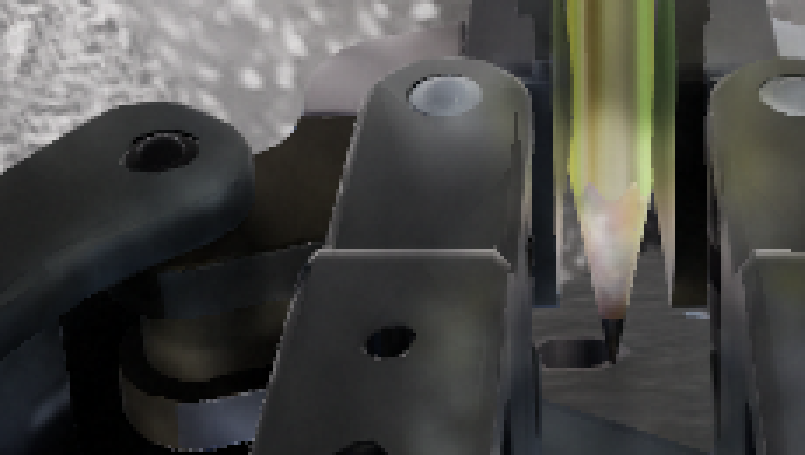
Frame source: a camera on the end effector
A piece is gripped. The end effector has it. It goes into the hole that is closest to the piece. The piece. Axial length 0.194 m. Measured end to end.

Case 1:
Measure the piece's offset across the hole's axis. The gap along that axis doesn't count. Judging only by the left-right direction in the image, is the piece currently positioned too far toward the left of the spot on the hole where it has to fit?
No
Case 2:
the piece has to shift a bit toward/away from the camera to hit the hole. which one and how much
away, 3.3 mm
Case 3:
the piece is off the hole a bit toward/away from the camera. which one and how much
toward, 3.3 mm
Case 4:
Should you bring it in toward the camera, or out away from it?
Out away from it
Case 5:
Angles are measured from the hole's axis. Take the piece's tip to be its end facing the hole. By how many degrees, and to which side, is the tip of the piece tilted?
3.4° to the left
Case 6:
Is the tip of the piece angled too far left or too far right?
Too far left
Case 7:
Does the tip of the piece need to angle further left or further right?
Further right
